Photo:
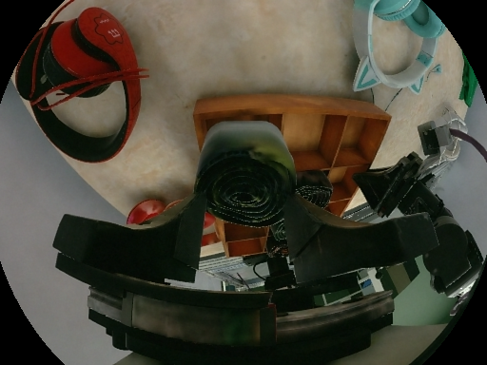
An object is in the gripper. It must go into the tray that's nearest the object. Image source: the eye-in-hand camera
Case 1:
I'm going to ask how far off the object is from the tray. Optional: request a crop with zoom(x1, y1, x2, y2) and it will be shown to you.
zoom(180, 60, 330, 210)
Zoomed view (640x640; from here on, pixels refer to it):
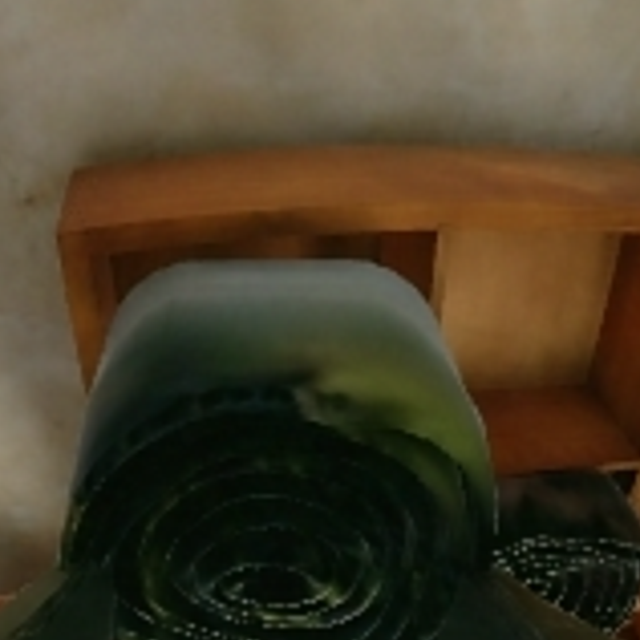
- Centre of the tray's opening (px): [272, 384]
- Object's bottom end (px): [274, 405]
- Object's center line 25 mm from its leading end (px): [273, 468]
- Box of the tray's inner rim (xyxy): [89, 229, 439, 516]
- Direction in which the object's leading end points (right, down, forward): [0.01, -0.68, 0.74]
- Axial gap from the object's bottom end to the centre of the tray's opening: 9.0 mm
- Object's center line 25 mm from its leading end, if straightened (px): [291, 471]
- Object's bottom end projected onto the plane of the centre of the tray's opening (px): [269, 385]

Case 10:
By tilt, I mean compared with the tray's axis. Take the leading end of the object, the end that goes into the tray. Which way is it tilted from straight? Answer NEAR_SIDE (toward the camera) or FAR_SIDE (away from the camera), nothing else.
FAR_SIDE

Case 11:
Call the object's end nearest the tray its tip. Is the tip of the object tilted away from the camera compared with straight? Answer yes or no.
yes

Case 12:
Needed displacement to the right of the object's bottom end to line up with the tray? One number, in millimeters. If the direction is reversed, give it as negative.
0.8

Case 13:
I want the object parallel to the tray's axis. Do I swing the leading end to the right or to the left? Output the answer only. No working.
Left
